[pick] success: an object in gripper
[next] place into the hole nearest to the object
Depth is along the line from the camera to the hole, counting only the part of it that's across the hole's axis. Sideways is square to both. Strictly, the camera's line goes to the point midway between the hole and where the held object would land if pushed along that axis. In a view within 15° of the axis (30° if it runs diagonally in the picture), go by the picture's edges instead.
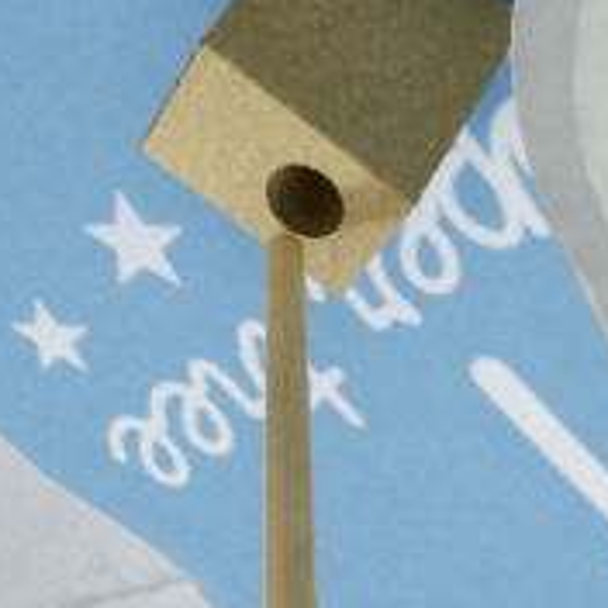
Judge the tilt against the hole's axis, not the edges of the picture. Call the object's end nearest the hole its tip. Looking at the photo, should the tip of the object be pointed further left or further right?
It should be pointed further right.
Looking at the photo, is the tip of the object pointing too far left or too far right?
It's pointing too far left.
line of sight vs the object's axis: 36°
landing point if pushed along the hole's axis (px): [300, 222]
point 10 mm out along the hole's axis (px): [269, 255]
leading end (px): [285, 245]
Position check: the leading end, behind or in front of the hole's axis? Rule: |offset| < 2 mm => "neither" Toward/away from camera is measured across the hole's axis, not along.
behind
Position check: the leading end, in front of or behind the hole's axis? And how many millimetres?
behind, 2.7 mm
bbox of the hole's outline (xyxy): [266, 163, 344, 238]
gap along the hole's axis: 4.5 mm
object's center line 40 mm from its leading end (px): [289, 500]
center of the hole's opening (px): [304, 201]
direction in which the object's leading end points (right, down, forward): [-0.02, -0.78, 0.63]
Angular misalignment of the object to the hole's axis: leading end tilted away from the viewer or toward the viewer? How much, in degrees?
away, 12°
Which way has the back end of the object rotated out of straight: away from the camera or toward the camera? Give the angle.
Toward the camera, 12°
